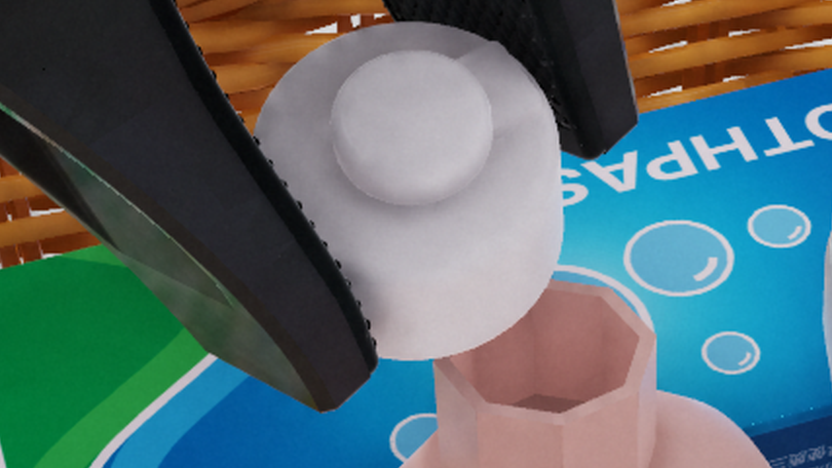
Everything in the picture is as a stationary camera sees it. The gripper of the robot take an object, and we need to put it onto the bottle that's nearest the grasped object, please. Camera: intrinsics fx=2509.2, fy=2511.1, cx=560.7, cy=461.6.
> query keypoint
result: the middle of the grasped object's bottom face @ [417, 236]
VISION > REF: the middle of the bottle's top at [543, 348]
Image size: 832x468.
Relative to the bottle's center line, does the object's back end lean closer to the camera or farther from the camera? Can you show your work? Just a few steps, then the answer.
Leading end at [417, 236]
10 mm back along its center line: [407, 174]
If it were straight, that would be at [410, 143]
The difference has a component of 24.9 px closer to the camera
At about 7.38 px/mm, that's 24.9 / 7.38 = 3.4 mm
Its back end leans asin(3.4 / 10) = 20° that way, so its leading end points farther from the camera
So: closer
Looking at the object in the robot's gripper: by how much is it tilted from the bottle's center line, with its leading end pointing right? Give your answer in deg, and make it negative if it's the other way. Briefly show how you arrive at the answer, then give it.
Leading end at [417, 236]
10 mm back along its center line: [407, 174]
If it were straight, that would be at [410, 143]
The difference has a component of 3.6 px left
At about 12.03 px/mm, that's 3.6 / 12.03 = 0.3 mm
Its back end leans asin(0.3 / 10) = 2° that way, so its leading end points right
So: 2
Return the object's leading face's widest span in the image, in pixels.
294
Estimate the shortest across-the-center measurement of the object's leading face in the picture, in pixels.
252
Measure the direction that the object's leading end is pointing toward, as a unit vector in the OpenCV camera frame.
[0.03, 0.43, 0.90]
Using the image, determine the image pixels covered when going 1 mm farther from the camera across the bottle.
7.4
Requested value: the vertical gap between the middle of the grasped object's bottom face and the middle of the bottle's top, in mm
13.3
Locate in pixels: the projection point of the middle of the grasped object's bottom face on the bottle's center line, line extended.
[540, 233]
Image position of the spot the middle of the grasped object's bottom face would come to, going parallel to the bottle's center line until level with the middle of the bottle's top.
[425, 350]
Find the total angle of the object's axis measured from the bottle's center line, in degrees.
20
